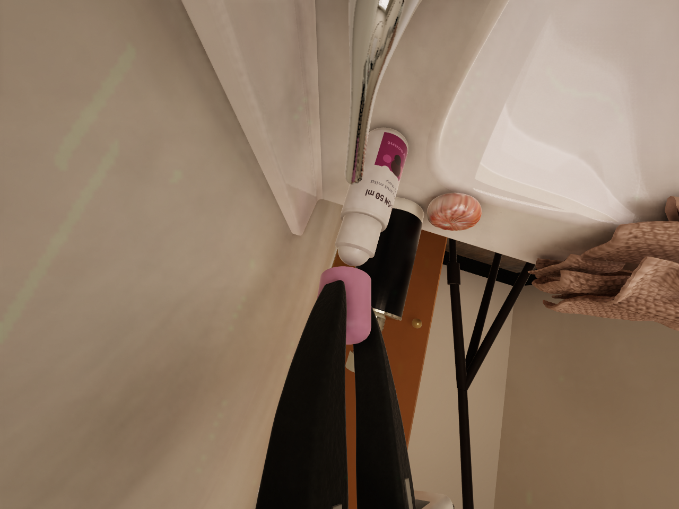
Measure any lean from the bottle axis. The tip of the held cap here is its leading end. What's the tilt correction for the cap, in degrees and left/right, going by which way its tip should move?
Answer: 10.8° right

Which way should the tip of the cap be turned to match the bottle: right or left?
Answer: Right

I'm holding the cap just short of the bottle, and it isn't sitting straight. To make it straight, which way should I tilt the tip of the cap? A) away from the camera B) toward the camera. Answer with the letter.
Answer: B

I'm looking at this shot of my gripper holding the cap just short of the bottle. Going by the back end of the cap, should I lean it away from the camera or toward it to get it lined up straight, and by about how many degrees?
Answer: Away from the camera, 23.3°
